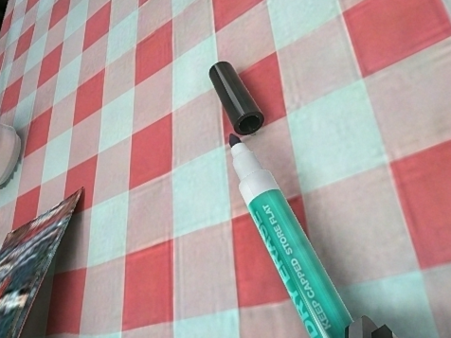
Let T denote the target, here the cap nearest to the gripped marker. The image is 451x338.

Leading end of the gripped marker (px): (230, 134)
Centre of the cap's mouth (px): (249, 124)
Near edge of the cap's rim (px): (246, 117)
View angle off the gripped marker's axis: 54.7 degrees
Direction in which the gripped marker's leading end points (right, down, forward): [-0.43, -0.72, 0.54]
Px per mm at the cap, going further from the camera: 1.3
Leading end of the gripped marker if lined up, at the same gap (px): (258, 140)
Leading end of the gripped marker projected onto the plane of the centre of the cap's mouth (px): (222, 116)

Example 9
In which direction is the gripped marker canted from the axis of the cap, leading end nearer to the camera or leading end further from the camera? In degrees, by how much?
4.2 degrees nearer

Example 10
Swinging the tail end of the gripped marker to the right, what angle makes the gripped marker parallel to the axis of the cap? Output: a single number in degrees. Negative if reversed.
-0.9

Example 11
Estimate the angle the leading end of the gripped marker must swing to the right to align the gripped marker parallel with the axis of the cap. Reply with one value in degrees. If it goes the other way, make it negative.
+0.9

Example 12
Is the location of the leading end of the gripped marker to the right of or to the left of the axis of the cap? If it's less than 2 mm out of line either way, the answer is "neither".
Left

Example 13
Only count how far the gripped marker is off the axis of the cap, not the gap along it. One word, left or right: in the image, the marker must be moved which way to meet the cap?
right

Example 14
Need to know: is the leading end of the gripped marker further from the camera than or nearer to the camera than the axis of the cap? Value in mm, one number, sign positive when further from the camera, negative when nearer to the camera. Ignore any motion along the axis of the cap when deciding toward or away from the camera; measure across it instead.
-13.6

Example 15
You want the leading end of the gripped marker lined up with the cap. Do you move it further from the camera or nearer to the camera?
Further
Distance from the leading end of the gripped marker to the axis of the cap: 16.9 mm
